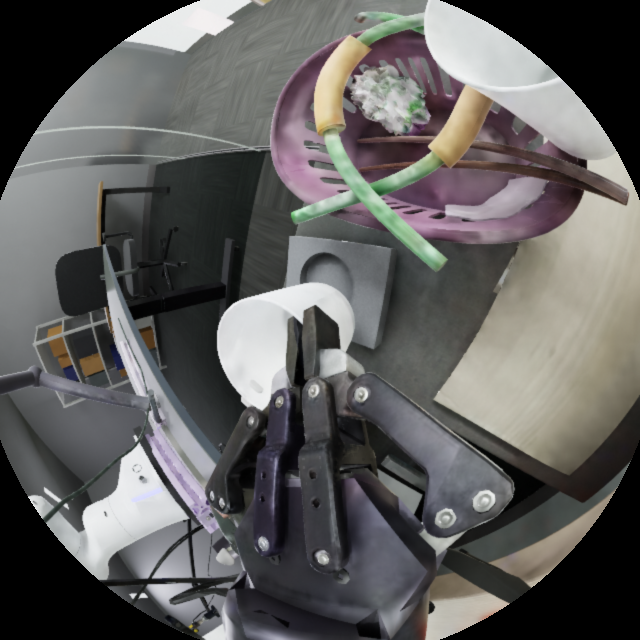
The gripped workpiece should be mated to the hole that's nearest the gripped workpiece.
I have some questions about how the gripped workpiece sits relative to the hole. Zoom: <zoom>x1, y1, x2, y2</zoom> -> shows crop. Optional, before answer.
<zoom>170, 170, 410, 410</zoom>
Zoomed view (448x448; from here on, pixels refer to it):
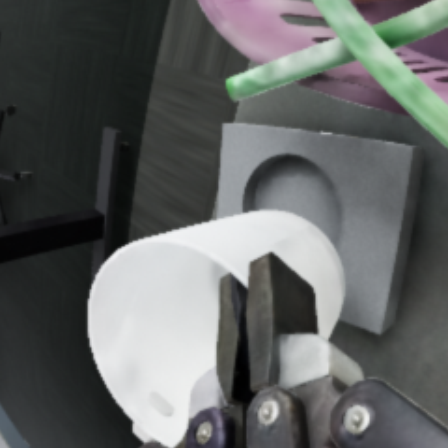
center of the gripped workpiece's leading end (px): (276, 279)
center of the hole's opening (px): (288, 214)
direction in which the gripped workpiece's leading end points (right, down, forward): [0.34, -0.28, 0.90]
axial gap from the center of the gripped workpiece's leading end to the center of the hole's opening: 0.0445 m
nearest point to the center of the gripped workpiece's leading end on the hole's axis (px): (235, 225)
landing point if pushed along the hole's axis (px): (325, 259)

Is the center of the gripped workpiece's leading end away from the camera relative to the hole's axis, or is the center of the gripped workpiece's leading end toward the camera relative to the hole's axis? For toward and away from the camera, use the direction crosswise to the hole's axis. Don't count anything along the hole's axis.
toward

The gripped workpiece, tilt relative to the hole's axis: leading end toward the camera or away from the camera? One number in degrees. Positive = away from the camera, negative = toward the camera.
+14

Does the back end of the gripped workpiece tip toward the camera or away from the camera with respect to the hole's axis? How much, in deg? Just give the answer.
14° toward

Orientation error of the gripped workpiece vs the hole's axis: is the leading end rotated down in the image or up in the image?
up

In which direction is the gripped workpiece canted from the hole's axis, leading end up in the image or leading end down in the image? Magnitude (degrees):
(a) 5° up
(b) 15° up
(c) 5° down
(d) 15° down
a
